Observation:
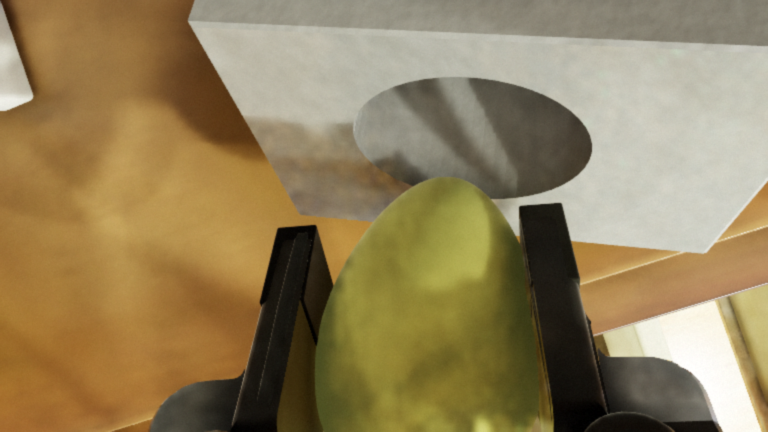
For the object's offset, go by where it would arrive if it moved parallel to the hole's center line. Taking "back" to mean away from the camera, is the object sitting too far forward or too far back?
too far back

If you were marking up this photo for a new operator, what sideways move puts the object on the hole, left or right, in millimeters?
Right, 2.3 mm
